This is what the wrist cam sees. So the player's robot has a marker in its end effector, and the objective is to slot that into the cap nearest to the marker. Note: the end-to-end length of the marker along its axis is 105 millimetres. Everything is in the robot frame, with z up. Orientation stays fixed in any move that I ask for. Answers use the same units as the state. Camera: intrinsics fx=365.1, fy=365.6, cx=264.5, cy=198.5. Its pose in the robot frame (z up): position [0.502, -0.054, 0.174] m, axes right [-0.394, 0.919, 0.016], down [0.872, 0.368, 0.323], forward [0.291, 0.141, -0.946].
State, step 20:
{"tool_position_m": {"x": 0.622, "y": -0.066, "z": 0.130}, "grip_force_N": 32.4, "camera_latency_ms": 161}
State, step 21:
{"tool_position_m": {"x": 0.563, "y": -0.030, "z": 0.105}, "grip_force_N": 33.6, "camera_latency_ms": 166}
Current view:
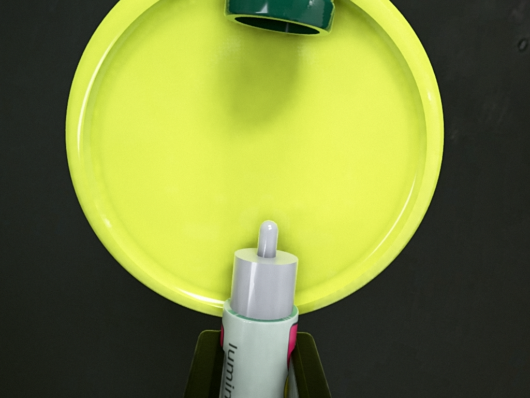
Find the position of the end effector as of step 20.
{"x": 0.622, "y": -0.066, "z": 0.130}

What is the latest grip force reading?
33.6 N

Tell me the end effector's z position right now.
0.105 m
